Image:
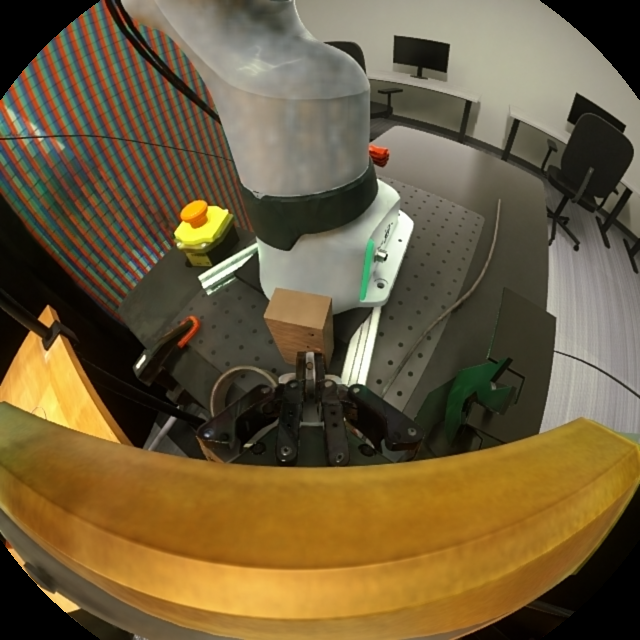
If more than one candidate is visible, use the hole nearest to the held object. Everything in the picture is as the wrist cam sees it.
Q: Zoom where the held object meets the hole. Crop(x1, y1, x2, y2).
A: crop(260, 310, 360, 410)
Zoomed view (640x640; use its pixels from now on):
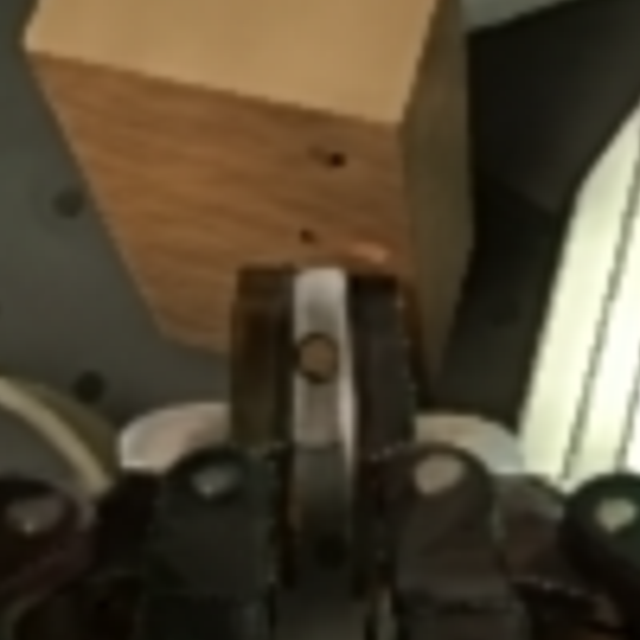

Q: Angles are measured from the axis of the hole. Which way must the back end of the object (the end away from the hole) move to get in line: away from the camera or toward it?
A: Toward it

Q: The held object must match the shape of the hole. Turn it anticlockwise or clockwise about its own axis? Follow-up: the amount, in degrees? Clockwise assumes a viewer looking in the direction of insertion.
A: Unclear from this view: somewhere between 29.0° clockwise and 11.0° anticlockwise. I'd look again from closer, or from another side.

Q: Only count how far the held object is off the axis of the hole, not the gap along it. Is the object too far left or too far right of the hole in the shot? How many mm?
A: Left, 2 mm

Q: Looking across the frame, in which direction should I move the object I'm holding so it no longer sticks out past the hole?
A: To the right.

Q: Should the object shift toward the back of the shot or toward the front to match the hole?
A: Toward the back

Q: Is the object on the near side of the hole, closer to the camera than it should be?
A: Yes

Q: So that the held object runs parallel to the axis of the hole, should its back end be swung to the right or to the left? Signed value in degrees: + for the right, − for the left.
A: -14.2

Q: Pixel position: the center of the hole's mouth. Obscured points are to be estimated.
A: (344, 246)

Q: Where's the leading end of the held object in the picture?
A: (321, 267)

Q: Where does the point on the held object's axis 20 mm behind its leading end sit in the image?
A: (316, 421)

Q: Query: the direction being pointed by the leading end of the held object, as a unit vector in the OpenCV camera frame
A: [0.03, -0.98, 0.22]

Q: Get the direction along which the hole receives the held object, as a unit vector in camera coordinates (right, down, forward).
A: [0.25, -0.85, 0.47]

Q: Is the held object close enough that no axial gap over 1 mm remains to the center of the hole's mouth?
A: no

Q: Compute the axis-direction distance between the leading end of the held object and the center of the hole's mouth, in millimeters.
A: 7 mm

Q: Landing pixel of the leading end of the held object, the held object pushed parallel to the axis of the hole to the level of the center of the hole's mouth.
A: (336, 218)

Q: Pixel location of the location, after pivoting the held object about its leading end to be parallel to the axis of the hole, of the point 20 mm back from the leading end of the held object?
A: (279, 409)

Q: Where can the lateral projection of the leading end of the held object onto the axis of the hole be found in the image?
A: (330, 293)
